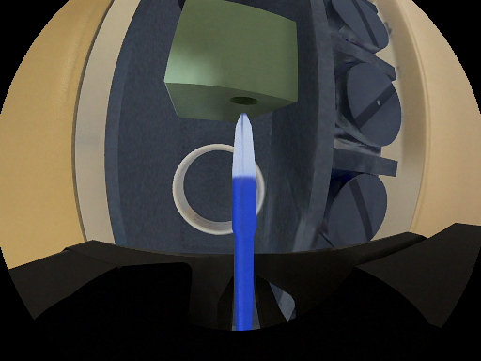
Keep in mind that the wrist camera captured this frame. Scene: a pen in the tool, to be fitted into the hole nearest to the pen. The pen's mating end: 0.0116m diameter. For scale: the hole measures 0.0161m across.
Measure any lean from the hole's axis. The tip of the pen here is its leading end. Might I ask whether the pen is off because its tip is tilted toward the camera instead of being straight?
No
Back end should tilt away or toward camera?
away
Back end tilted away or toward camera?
toward
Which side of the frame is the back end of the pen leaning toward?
Right
